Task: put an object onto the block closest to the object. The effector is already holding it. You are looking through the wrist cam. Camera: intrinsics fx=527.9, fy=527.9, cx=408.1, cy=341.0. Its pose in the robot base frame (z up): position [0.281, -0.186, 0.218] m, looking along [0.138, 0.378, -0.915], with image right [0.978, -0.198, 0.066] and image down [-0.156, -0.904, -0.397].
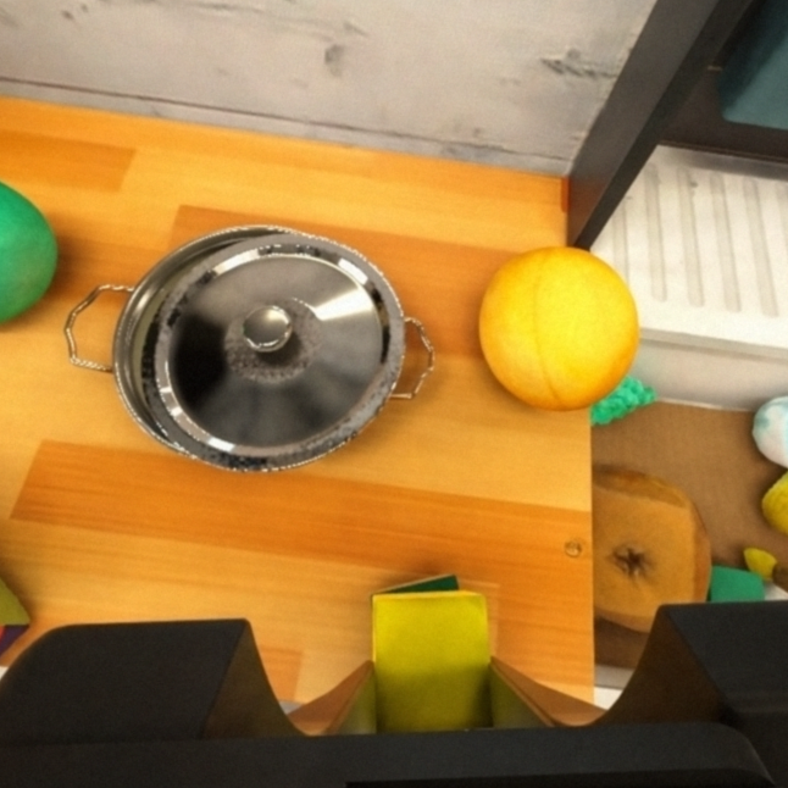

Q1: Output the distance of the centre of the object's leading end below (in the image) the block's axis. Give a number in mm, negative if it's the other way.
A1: 2.9
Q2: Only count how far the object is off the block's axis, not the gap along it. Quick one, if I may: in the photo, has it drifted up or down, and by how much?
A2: Down, 2.9 mm
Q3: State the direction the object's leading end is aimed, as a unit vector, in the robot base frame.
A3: [-0.01, 0.01, -1.00]
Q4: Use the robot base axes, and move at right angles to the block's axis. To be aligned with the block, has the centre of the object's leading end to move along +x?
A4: yes
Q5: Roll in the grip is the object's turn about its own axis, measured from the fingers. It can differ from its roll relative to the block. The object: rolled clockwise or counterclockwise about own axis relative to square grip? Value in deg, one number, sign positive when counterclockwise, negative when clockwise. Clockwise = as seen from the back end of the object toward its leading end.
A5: 0
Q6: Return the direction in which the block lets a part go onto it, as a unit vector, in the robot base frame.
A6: [0.00, 0.00, -1.00]
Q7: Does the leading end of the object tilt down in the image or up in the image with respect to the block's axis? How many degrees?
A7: 0°
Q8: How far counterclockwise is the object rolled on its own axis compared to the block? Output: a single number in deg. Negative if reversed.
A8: -9
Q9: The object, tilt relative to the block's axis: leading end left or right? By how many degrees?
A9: 1° left
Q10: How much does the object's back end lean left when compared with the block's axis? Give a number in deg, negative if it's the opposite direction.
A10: -1
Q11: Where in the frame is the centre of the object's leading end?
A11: (422, 646)
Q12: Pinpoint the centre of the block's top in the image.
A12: (423, 633)
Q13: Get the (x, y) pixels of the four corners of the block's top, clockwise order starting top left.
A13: (369, 593), (457, 573), (479, 675), (386, 699)
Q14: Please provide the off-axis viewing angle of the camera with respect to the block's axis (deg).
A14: 8
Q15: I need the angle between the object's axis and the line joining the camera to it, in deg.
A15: 9
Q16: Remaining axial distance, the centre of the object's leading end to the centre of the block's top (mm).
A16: Unclear when looking along the axis: roughly 0 to 12 mm. A side view would help.
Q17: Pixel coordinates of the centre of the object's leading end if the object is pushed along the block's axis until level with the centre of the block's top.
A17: (420, 644)
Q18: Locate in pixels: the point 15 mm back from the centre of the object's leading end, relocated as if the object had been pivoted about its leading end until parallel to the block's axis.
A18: (427, 653)
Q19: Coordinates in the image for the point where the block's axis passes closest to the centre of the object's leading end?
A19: (425, 635)
